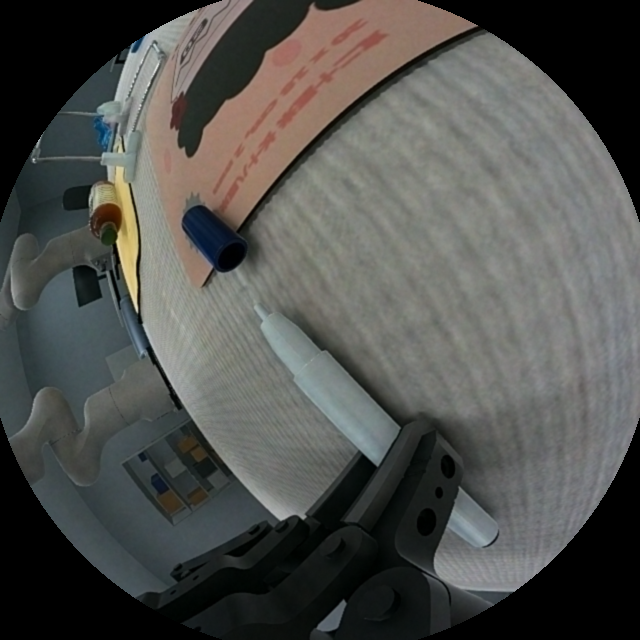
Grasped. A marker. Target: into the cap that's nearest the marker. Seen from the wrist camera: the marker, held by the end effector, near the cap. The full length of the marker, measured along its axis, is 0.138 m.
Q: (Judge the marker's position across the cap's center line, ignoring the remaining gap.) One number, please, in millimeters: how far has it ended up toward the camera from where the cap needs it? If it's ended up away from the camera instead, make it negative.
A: -5 mm

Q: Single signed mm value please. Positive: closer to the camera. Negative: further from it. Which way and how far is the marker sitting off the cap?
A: -5

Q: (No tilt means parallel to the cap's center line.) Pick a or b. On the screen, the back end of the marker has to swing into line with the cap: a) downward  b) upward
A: b

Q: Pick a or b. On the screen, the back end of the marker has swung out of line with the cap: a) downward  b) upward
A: a

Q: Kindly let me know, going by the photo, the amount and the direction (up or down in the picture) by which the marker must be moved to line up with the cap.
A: Up, 5 mm

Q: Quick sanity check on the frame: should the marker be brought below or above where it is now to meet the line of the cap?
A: Above

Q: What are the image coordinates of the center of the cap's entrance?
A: [231, 256]

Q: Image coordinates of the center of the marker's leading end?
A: [257, 305]

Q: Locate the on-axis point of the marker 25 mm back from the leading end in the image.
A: [306, 361]

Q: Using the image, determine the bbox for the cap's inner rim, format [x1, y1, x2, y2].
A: [217, 242, 244, 269]

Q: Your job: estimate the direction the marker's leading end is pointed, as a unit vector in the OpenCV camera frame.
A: [-0.67, -0.71, 0.21]

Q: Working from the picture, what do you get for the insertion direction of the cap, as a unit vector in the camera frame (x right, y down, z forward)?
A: [-0.71, -0.67, 0.22]

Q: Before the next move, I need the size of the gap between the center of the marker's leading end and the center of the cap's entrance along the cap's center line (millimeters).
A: 19

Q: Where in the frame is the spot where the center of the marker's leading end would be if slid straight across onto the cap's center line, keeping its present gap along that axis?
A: [264, 289]

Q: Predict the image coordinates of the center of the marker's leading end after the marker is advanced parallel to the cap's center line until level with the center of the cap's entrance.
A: [226, 272]
